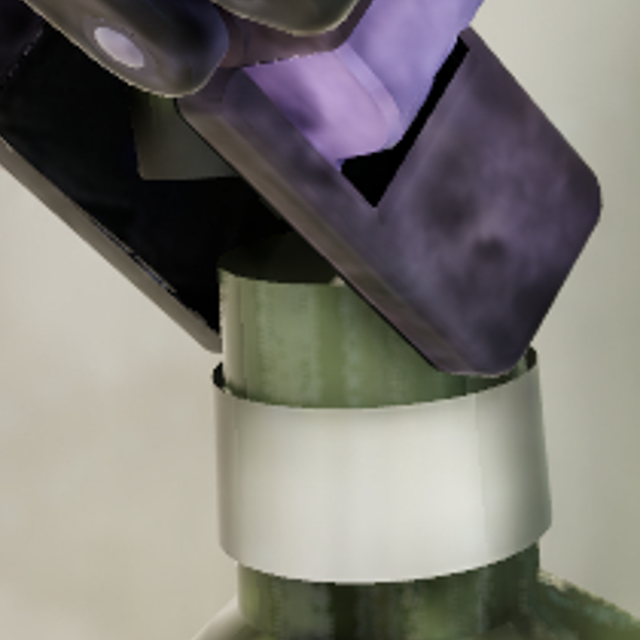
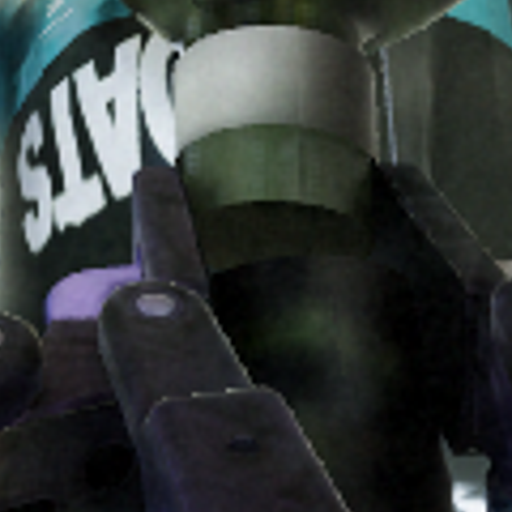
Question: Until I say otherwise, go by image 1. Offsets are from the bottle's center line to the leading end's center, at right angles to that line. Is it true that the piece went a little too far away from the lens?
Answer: No
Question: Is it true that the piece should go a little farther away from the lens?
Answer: Yes
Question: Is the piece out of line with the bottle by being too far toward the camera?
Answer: Yes
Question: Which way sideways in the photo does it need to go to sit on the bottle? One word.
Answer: right
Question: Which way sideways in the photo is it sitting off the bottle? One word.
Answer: left
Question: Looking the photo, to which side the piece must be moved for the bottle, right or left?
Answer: Right
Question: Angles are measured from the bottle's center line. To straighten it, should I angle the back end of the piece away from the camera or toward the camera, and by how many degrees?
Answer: Toward the camera, 4 degrees
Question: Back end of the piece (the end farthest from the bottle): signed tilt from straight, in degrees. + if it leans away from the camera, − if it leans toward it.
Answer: 4°
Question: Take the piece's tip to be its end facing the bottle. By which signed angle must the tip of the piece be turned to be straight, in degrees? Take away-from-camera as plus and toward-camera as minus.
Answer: +4°
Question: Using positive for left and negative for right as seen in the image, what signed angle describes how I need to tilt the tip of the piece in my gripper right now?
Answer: 4°
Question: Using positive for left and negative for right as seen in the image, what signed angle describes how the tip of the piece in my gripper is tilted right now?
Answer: -4°
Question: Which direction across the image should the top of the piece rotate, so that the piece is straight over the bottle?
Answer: Right
